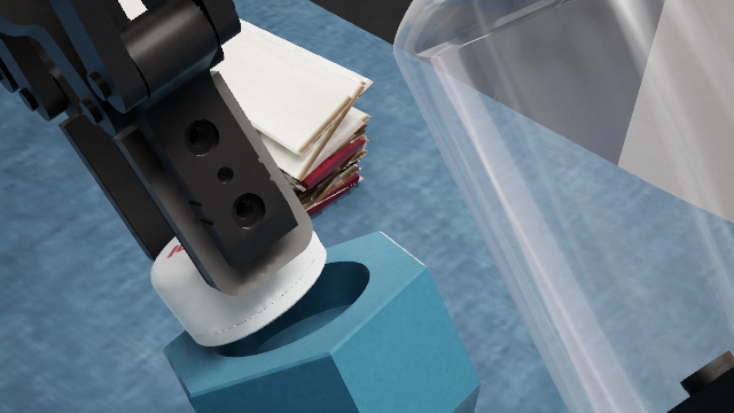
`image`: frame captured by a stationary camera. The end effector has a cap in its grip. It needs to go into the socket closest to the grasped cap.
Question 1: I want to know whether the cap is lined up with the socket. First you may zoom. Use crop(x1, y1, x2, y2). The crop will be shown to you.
crop(110, 13, 510, 413)
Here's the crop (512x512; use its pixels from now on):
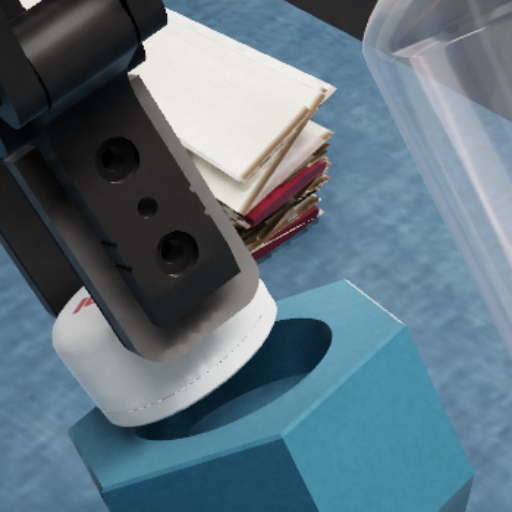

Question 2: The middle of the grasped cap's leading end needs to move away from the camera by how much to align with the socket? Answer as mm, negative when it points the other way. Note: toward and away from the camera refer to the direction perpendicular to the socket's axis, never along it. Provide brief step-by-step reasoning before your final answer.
Leading end at (192, 363), socket at (229, 377)
Gap along the axis ≈ 3.0 mm
Pushed straight in, it lands at (200, 379)
Its miss has a component of 11.1 px away from the camera
Scale that way ≈ 2.24 px/mm
Offset = 11.1 / 2.24 = 5.0 mm
Answer: -5.0

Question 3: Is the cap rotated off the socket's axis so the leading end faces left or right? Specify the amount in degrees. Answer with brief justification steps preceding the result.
Leading end at (192, 363)
10 mm back along its center line: (157, 314)
If it were straight, that would be at (165, 309)
The difference has a component of 9.4 px left
At about 6.46 px/mm, that's 9.4 / 6.46 = 1.5 mm
Its tail end leans asin(1.5 / 10) = 9° that way, so its leading end points right
Answer: right, 9°

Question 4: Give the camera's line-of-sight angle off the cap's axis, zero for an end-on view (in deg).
71°

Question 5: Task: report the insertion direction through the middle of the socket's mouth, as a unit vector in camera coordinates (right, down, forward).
[0.40, 0.86, 0.32]

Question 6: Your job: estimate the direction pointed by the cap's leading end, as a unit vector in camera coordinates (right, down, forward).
[0.53, 0.79, 0.32]
